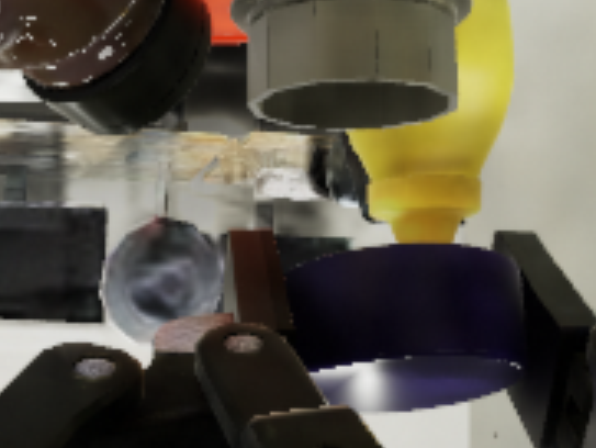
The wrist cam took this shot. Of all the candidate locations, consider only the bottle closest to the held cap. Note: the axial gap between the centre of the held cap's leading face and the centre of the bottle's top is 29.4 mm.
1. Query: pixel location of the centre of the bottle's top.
(354, 107)
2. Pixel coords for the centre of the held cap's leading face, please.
(393, 285)
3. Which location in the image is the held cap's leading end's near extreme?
(393, 239)
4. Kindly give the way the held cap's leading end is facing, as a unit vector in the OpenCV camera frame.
[0.00, -0.90, 0.44]
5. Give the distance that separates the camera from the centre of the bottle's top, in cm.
16.7 cm
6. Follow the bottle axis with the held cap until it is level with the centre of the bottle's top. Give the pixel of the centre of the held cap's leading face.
(389, 106)
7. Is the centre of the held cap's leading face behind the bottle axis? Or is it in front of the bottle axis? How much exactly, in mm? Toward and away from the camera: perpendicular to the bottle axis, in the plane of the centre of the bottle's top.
Unclear from this view: probably between 7.0 mm in front and 3.0 mm behind. I'd look again from closer, or from another side.
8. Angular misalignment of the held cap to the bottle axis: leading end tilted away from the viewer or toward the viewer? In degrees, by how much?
15° away
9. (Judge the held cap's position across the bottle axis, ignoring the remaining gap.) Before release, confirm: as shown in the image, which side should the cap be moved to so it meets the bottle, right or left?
Left
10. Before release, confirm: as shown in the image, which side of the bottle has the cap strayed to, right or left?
Right
